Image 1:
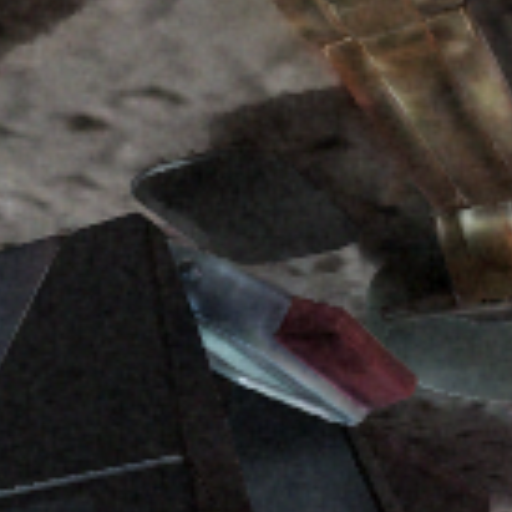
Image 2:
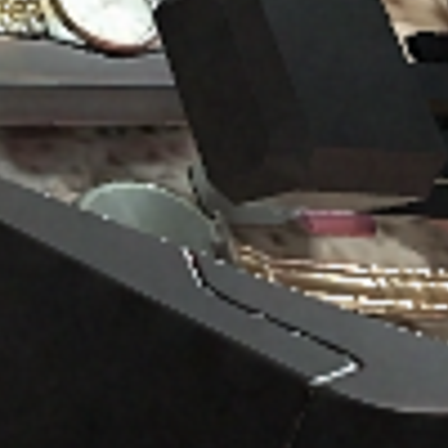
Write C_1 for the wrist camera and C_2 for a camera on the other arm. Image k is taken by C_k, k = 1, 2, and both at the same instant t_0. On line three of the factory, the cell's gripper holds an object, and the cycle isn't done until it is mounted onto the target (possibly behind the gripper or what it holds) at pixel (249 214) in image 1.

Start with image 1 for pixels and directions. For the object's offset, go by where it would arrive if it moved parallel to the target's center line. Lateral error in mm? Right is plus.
0.7 mm
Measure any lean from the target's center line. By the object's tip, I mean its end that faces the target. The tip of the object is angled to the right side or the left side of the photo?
It is angled to the right side.
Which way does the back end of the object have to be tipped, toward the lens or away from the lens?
Toward the lens
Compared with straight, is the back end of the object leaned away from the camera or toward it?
Away from the camera
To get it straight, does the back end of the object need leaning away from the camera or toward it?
Toward the camera
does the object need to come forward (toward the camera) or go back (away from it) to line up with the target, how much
back, 7.6 mm
